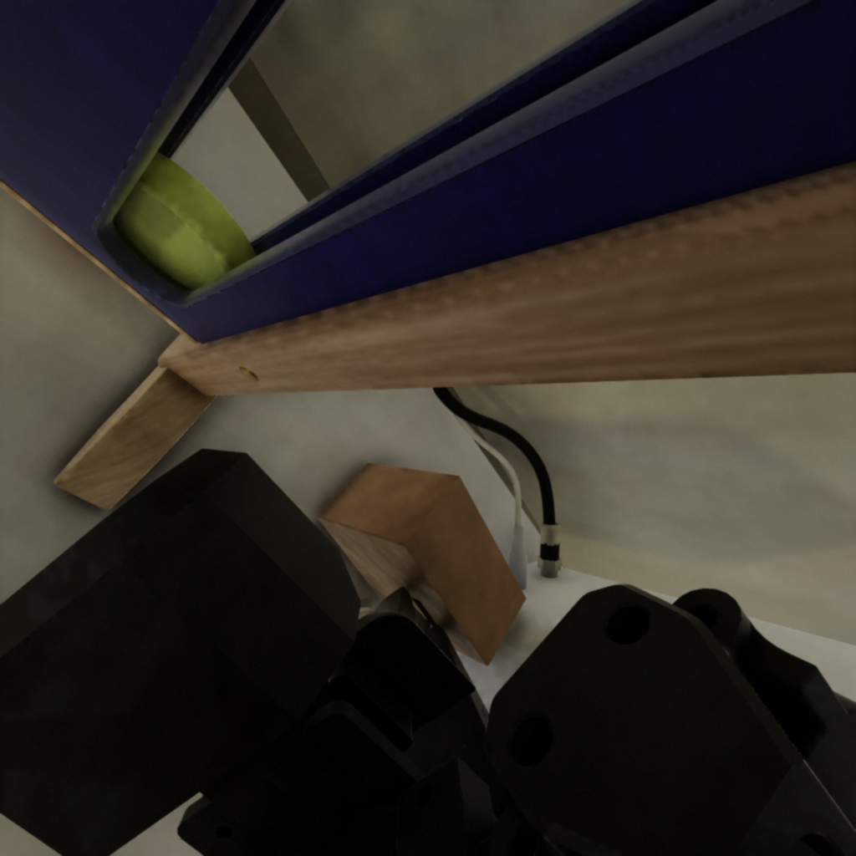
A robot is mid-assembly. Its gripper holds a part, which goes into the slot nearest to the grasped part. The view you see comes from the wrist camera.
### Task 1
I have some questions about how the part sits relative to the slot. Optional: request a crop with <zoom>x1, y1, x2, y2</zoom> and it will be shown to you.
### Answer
<zoom>360, 560, 460, 660</zoom>
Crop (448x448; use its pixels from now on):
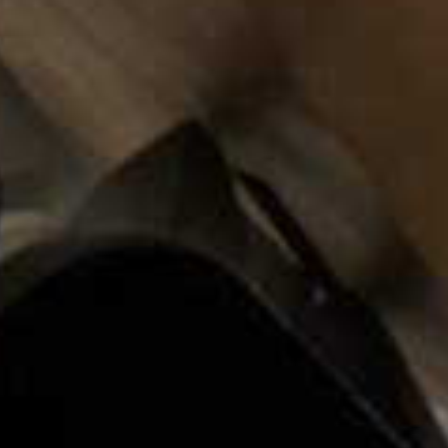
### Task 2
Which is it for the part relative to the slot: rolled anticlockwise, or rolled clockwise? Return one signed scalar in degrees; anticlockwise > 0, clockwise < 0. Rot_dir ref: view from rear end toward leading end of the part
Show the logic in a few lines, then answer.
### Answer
Across its leading end, its midline runs from (175, 142) to (312, 286)
Matched to the slot, that would run from (193, 150) to (293, 277)
So it's rolled about 17° anticlockwise
Answer: 17
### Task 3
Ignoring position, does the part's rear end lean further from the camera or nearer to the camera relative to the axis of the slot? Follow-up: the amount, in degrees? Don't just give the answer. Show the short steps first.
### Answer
Leading end at (244, 215)
10 mm back along its center line: (172, 311)
If it were straight, that would be at (175, 312)
The difference has a component of 1.4 px further from the camera
At about 2.5 px/mm, that's 1.4 / 2.5 = 0.6 mm
Its rear end leans asin(0.6 / 10) = 3° that way, so its leading end points nearer to the camera
Answer: 3° further
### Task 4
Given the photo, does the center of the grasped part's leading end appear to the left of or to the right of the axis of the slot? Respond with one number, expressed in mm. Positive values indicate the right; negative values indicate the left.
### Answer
-5.0
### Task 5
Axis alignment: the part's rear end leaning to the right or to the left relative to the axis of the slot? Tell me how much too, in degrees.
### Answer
1° left
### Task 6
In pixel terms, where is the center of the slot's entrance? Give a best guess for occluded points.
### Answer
(297, 241)
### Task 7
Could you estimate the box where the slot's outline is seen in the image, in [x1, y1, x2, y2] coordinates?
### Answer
[226, 163, 366, 317]
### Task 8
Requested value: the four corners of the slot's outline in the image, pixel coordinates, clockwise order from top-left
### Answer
(226, 163), (267, 181), (366, 317), (324, 297)
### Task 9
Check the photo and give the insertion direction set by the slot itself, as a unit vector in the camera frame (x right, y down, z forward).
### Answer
[0.58, -0.62, 0.53]
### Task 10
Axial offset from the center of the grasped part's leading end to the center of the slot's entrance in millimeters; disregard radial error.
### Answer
1.2 mm
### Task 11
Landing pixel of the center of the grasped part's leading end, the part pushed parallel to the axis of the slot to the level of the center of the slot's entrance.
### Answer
(253, 203)
